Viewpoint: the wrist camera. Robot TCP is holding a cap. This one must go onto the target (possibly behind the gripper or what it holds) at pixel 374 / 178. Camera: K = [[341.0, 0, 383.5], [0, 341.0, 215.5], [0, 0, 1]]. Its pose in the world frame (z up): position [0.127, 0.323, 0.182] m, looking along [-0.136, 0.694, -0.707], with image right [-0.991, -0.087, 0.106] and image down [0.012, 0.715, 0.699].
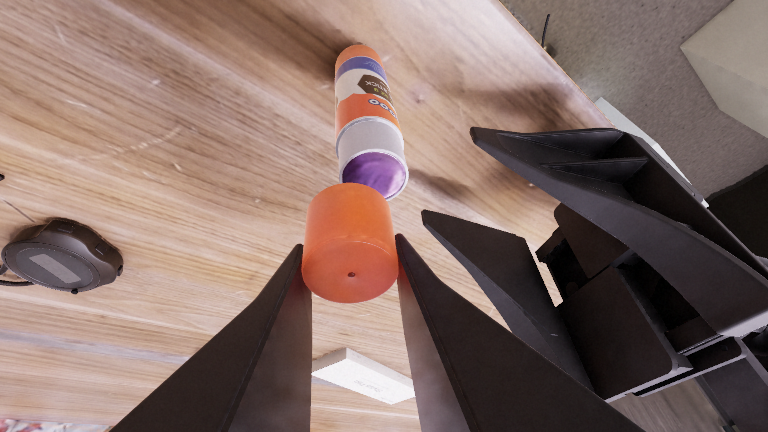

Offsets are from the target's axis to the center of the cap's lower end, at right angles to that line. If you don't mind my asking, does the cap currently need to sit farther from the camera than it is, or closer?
closer
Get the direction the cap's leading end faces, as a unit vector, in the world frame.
[-0.01, 0.11, -0.99]
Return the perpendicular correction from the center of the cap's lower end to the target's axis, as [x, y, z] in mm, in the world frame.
[-9.2, -3.9, 0.0]
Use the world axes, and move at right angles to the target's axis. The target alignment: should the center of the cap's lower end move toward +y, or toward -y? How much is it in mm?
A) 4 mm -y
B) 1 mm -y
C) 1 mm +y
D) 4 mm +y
A
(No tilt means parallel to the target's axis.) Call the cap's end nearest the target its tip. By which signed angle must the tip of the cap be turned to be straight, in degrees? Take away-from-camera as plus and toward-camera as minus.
-6°
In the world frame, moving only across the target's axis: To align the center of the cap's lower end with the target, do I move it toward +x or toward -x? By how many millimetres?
9 mm -x
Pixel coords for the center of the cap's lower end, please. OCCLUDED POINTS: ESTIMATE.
(349, 217)
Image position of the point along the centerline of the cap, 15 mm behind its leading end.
(350, 249)
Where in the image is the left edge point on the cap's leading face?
(307, 221)
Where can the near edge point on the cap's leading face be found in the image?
(344, 182)
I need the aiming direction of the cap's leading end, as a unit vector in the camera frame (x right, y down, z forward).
[-0.10, -0.62, 0.78]
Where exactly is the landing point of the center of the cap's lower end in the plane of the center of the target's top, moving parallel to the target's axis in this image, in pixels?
(347, 187)
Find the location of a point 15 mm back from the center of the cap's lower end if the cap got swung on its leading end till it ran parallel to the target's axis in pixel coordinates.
(351, 253)
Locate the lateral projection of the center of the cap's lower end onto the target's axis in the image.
(378, 208)
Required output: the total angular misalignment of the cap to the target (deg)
6
